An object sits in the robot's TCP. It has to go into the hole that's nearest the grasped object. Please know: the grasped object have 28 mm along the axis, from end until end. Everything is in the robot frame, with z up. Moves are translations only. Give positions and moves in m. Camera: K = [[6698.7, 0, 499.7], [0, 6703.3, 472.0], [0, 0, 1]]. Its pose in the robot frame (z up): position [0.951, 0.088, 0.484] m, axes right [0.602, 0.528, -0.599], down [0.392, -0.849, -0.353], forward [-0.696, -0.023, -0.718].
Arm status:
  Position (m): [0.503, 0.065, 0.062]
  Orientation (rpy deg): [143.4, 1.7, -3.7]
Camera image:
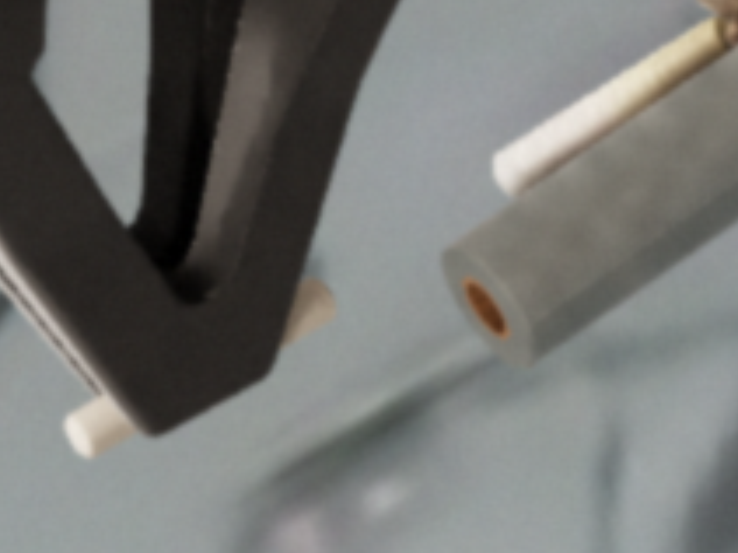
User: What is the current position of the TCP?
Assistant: [0.503, 0.065, 0.062]
